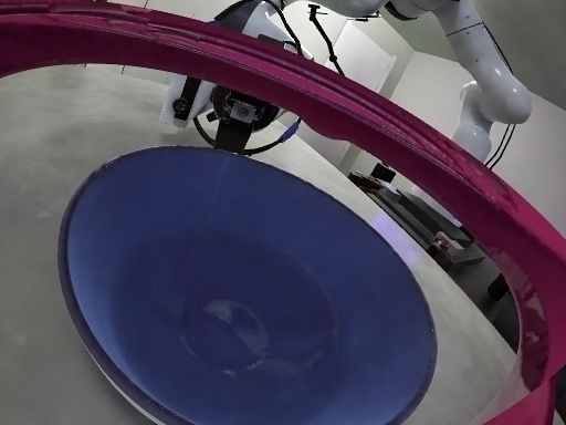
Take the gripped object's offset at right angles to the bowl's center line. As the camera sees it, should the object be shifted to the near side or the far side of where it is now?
the far side

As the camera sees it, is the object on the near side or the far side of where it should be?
the near side

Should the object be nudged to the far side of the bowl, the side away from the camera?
Yes

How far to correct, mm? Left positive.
-20.2 mm

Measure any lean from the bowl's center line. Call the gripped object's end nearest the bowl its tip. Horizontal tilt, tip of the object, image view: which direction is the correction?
Left

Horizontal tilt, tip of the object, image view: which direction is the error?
Right

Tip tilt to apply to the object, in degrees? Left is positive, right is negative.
+2°
